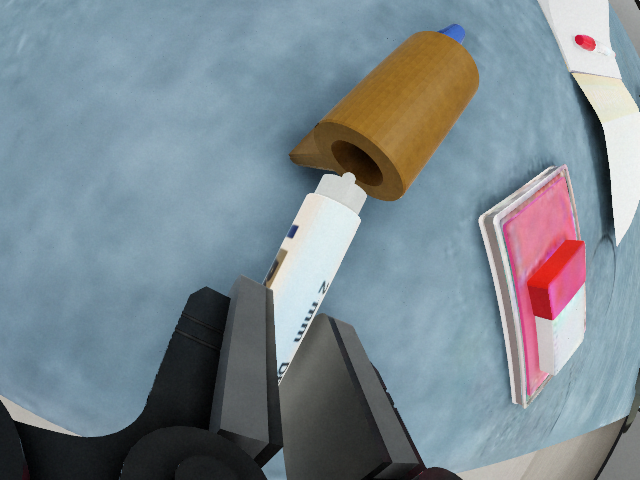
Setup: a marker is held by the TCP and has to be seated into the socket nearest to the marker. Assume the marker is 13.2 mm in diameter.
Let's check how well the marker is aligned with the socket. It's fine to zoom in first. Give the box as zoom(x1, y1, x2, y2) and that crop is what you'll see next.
zoom(150, 30, 420, 300)
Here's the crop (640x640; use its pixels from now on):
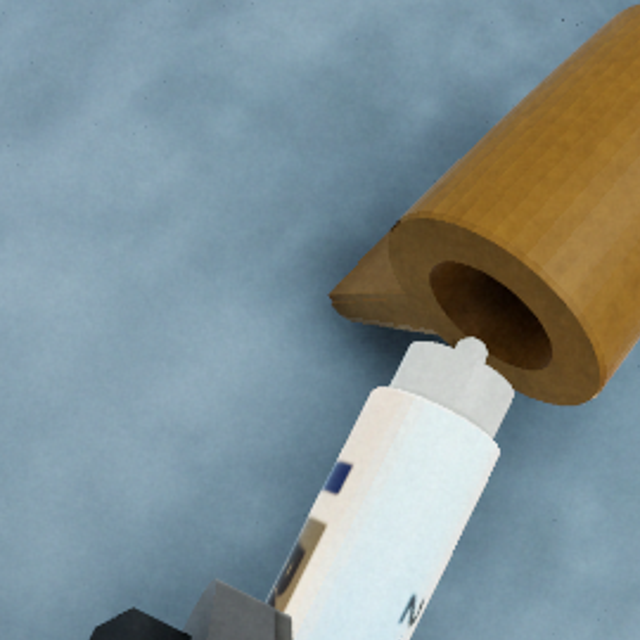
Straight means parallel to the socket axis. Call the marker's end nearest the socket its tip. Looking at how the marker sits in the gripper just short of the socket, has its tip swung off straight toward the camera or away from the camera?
Its tip has swung 3.1° toward the camera.
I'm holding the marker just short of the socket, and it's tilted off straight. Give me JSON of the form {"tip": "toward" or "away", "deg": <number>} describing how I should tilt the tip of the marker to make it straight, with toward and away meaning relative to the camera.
{"tip": "away", "deg": 3.1}
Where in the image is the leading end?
x=477, y=339
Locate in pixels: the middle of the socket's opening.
x=489, y=317
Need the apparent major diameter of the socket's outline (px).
151
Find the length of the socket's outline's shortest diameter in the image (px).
63
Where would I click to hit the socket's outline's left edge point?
x=431, y=269
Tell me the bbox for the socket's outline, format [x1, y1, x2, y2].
[429, 261, 552, 370]
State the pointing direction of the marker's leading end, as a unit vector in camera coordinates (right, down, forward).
[0.44, -0.89, 0.10]
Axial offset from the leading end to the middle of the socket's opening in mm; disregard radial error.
3 mm
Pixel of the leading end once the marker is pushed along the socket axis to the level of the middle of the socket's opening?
x=493, y=321
